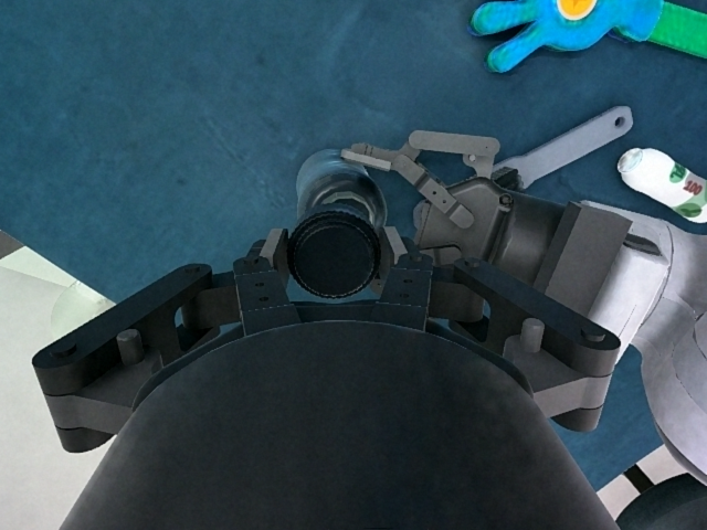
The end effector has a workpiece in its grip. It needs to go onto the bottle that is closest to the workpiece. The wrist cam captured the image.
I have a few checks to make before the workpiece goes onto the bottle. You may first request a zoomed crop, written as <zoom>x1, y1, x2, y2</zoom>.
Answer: <zoom>240, 170, 410, 340</zoom>
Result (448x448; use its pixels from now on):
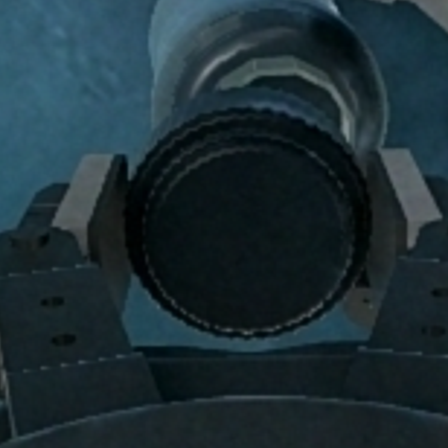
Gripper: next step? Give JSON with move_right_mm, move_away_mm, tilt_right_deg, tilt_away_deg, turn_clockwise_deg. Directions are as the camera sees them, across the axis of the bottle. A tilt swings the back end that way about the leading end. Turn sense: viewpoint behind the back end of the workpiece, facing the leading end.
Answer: {"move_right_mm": 8.8, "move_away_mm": 9.6, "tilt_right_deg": 4, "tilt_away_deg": 1, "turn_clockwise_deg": 0}
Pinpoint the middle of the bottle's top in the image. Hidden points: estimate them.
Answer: [279, 144]
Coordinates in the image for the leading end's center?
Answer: [247, 199]
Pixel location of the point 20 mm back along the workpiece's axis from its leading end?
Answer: [247, 241]
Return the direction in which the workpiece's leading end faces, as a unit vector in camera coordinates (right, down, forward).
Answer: [-0.04, -0.38, 0.92]
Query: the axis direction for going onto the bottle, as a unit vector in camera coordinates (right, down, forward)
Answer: [-0.11, -0.38, 0.92]
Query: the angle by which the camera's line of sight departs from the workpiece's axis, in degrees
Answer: 20°
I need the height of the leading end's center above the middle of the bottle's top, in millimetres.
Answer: 57 mm
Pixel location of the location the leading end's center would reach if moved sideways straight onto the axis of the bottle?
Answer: [307, 235]
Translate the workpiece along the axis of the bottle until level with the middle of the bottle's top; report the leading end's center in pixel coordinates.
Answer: [231, 114]
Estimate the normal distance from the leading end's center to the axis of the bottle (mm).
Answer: 13 mm
